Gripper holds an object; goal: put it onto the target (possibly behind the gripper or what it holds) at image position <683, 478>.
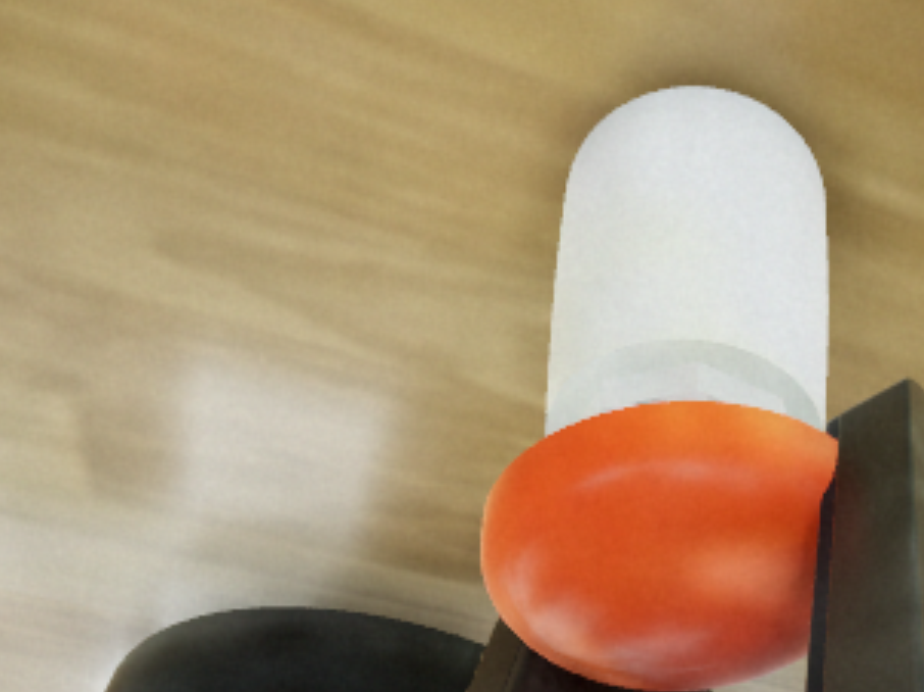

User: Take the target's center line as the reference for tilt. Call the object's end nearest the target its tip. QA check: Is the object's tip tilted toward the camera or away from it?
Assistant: The tip is tilted 4.1° toward the camera.
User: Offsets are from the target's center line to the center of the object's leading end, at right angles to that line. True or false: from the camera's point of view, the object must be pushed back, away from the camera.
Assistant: True
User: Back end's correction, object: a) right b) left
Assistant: b
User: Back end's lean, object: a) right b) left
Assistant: a
